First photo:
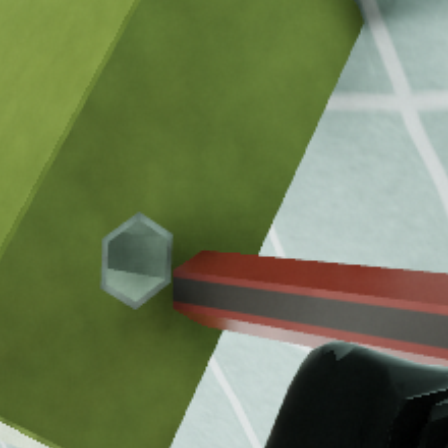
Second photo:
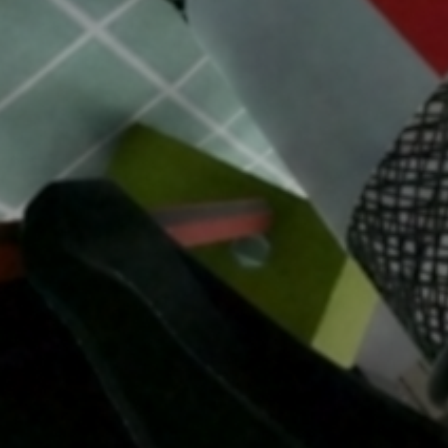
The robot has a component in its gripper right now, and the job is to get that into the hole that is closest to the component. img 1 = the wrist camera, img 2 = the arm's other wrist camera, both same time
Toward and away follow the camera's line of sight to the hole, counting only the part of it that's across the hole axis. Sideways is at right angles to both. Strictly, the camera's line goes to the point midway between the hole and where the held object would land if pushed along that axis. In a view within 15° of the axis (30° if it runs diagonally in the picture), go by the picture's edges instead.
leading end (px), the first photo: [202, 287]
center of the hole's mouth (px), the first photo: [137, 260]
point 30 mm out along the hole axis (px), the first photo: [331, 292]
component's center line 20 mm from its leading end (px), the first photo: [295, 301]
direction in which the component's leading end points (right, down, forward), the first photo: [-0.54, 0.08, 0.84]
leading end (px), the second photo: [257, 215]
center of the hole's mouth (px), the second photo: [251, 248]
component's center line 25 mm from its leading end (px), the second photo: [216, 221]
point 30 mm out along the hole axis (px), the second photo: [206, 224]
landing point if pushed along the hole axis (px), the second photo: [261, 218]
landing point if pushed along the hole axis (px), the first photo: [182, 284]

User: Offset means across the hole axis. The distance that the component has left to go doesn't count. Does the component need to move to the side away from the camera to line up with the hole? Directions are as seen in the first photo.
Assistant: No

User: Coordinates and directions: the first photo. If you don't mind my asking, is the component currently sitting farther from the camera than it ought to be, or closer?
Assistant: farther

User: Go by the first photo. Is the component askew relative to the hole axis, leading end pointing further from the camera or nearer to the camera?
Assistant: further

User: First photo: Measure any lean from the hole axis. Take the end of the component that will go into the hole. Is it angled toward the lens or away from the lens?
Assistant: Away from the lens

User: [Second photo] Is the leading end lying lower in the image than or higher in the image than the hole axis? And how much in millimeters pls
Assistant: 6.7 mm higher

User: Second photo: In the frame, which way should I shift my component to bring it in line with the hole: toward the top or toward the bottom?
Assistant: bottom
